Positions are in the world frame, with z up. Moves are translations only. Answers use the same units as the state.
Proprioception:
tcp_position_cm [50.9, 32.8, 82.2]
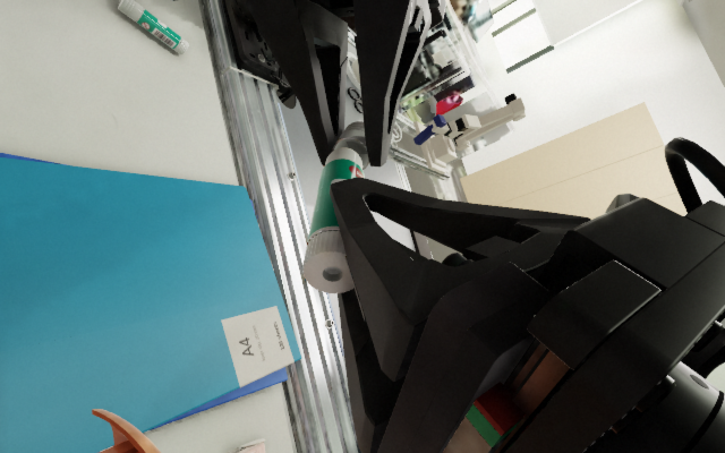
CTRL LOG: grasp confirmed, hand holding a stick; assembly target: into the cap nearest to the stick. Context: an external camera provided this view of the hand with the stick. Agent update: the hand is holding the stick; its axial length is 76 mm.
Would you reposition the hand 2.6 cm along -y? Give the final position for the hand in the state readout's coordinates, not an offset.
[50.9, 30.2, 82.2]
